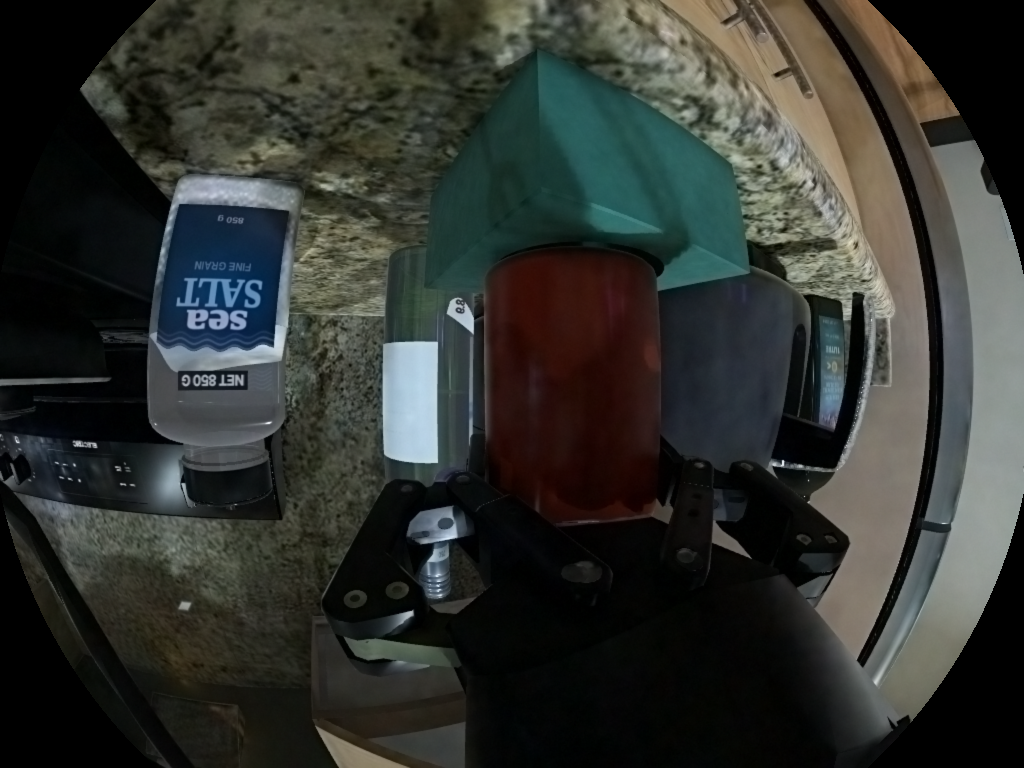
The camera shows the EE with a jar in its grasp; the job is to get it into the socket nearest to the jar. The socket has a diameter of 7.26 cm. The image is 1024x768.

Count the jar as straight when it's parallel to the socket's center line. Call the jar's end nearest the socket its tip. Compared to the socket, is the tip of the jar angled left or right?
Left.

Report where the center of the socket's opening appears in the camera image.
(580, 271)

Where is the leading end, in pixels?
(569, 271)

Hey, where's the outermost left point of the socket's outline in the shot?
(497, 272)

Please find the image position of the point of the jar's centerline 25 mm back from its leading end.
(571, 330)

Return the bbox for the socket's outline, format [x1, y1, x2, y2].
[496, 241, 664, 290]

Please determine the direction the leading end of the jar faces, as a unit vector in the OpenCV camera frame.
[-0.01, -1.00, -0.02]

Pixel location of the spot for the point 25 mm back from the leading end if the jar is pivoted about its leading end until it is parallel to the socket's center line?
(570, 330)
